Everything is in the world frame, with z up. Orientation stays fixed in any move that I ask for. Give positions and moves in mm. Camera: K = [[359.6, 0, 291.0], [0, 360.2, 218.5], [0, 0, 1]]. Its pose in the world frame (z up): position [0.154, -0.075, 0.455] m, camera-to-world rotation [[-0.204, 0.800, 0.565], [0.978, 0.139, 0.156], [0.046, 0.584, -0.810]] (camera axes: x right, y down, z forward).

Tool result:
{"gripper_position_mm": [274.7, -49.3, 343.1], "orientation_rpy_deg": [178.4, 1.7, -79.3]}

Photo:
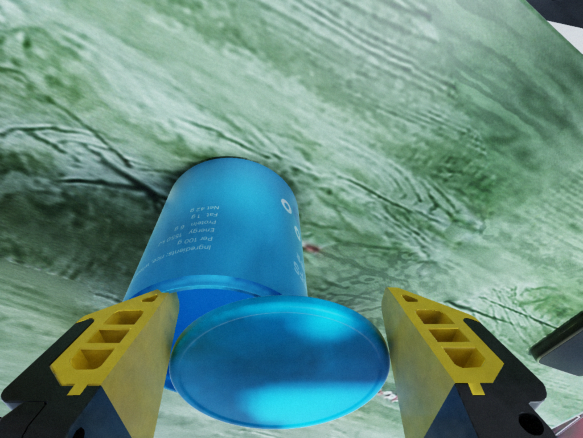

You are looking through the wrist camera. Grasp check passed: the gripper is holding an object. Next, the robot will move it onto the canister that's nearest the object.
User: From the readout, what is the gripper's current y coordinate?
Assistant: -49.3

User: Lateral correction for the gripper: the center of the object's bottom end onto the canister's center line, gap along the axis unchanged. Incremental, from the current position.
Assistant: [5.2, -31.7, 0.0]

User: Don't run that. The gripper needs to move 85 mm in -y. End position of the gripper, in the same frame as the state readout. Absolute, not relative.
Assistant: [274.7, -134.3, 343.1]
